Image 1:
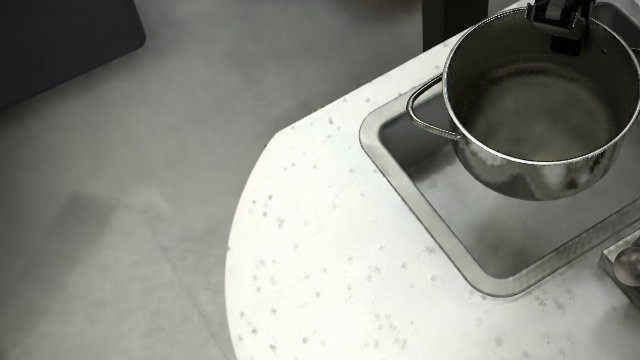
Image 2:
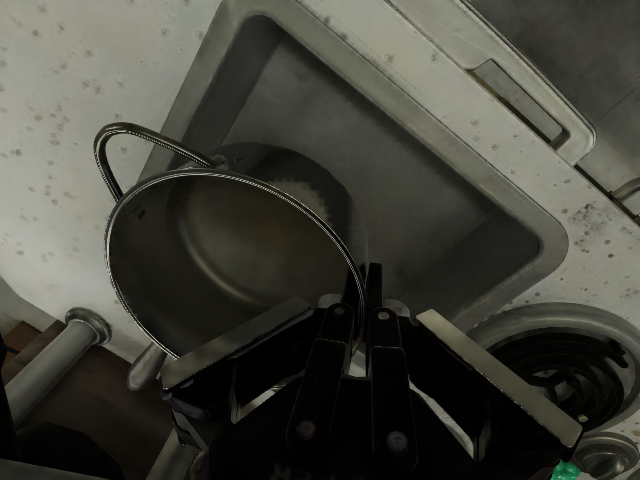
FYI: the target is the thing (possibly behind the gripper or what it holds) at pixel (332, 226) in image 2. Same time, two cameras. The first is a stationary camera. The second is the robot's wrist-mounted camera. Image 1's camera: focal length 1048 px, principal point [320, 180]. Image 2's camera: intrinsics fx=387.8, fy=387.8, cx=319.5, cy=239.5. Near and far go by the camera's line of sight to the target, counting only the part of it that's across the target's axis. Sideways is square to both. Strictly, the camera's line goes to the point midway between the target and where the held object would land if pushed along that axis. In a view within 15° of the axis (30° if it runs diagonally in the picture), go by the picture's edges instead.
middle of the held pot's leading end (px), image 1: [534, 133]
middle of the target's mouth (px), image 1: [556, 129]
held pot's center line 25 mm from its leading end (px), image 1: [537, 113]
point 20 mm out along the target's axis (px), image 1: [559, 113]
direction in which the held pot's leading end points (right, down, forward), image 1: [0.10, 0.52, 0.85]
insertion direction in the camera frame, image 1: [0.10, 0.54, 0.84]
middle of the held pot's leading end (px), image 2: [271, 233]
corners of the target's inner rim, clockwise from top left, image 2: [250, 1], [551, 249], [384, 368], [146, 207]
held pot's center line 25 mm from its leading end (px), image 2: [257, 256]
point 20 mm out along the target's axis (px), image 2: [327, 241]
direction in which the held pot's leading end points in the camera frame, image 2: [0.21, -0.51, 0.84]
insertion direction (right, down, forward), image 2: [0.19, -0.50, 0.84]
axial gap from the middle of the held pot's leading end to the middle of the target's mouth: 33.4 mm
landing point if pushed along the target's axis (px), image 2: [286, 209]
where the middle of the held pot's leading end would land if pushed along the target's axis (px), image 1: [531, 160]

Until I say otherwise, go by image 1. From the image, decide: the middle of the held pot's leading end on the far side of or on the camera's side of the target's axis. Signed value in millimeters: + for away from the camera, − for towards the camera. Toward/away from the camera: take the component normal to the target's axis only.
-29.9

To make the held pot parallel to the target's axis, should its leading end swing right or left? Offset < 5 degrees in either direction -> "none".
none
